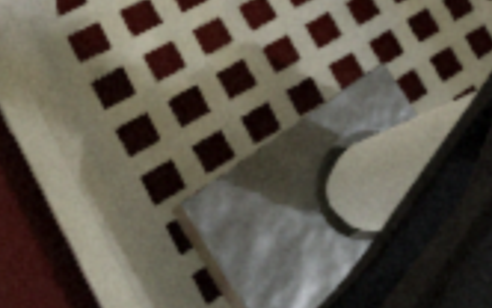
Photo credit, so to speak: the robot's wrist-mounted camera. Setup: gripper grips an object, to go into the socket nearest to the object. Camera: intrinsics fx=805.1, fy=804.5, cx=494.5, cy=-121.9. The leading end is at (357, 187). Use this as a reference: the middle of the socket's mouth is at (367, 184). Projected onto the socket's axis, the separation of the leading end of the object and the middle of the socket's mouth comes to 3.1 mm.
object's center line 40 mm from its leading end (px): (405, 176)
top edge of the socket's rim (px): (370, 130)
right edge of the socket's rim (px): (417, 185)
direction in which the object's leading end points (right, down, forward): [-0.38, 0.38, 0.84]
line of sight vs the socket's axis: 14°
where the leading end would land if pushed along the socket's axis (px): (354, 188)
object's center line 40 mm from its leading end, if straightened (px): (405, 175)
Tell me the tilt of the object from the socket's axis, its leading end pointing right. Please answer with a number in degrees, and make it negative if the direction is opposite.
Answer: 0
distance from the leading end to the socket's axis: 3.3 mm
